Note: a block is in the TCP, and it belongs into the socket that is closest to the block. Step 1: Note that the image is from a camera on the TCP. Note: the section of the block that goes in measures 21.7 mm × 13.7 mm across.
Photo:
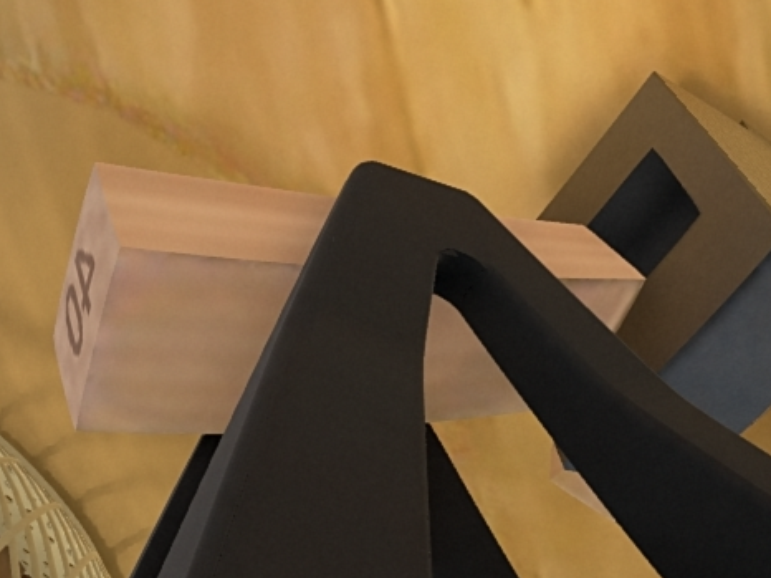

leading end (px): x=579, y=315
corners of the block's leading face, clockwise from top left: x=584, y=224, x=648, y=278, x=574, y=405, x=519, y=346
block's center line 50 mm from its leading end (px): x=237, y=310
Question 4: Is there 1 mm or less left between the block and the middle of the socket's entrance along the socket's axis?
no
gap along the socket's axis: 9.8 mm
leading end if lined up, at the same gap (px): x=575, y=220
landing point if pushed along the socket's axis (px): x=629, y=332
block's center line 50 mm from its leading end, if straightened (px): x=239, y=180
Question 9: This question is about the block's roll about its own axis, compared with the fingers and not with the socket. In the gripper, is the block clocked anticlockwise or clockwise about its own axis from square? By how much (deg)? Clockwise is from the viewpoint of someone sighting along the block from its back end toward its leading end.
anticlockwise, 13.4°
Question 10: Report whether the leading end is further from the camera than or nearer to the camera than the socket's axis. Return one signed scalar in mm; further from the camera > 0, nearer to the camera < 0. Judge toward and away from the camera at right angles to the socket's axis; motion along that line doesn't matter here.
-9.3
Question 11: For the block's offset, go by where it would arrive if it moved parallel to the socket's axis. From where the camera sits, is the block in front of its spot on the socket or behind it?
in front
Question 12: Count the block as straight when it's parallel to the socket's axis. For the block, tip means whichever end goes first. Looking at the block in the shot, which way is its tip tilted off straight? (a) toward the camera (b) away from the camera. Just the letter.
b
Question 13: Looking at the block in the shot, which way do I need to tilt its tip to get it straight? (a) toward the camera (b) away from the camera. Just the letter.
a
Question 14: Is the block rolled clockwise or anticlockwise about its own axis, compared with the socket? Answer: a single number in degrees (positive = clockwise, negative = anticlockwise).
-9.5
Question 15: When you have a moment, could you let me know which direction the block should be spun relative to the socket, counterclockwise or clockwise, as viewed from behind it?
Clockwise
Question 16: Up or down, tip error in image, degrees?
Up 13.1°
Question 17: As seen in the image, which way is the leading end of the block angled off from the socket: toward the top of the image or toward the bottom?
top
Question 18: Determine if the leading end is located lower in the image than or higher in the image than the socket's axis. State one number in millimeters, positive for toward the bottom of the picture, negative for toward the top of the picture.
+12.3
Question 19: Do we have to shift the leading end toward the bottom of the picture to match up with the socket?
no
